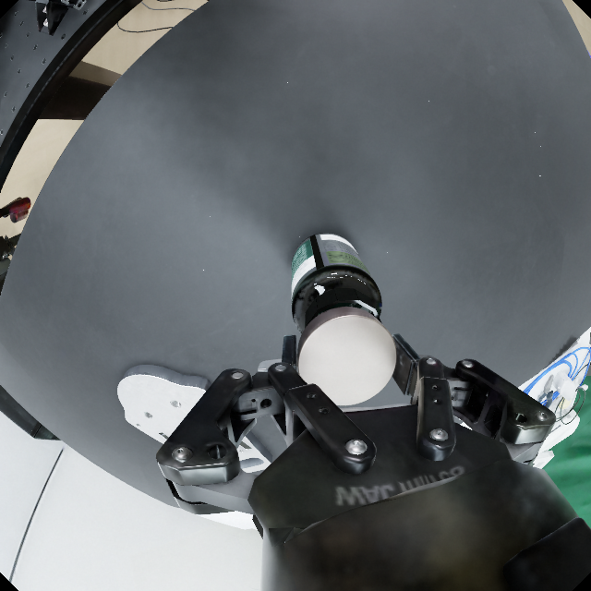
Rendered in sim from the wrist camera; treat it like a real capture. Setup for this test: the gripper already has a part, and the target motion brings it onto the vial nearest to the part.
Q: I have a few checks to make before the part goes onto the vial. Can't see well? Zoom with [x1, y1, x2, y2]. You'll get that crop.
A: [280, 280, 420, 420]
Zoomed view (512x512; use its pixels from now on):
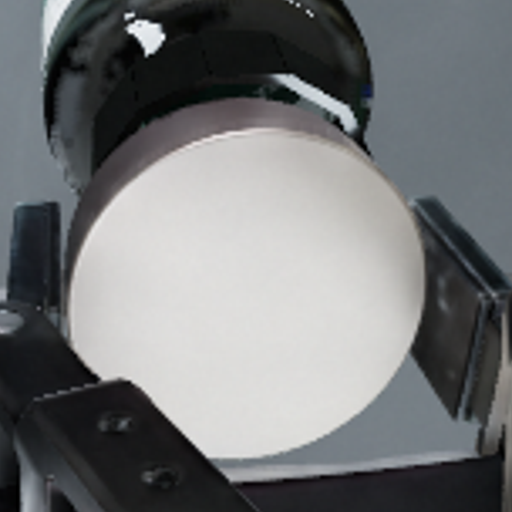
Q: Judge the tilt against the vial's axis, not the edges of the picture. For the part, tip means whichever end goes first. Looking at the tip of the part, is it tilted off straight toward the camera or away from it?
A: Away
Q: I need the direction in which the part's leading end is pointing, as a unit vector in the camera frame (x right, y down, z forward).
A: [-0.01, -0.21, 0.98]
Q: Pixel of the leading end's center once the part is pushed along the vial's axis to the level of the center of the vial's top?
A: [223, 222]
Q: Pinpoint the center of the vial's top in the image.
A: [235, 196]
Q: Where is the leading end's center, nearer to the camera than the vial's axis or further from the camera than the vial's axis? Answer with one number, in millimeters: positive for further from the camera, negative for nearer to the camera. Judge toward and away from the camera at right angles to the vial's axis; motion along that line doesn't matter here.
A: +4.7
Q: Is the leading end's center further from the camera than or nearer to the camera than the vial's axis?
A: Further
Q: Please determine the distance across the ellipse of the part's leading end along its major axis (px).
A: 332 px
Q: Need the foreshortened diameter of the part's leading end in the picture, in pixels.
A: 297 px
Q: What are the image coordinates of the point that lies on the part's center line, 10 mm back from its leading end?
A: [243, 285]
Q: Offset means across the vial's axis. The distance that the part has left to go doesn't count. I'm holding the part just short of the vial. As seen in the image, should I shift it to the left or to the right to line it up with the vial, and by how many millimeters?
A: To the right, 3.0 mm
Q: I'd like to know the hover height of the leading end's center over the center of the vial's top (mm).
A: 9.9 mm
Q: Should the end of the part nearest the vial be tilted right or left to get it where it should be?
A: right
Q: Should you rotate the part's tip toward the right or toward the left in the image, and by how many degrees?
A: Toward the right, 4.1°
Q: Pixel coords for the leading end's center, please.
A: [232, 259]
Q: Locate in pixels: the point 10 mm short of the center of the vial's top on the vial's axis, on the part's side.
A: [245, 233]
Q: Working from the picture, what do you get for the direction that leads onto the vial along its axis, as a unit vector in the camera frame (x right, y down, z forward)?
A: [-0.02, -0.48, 0.88]
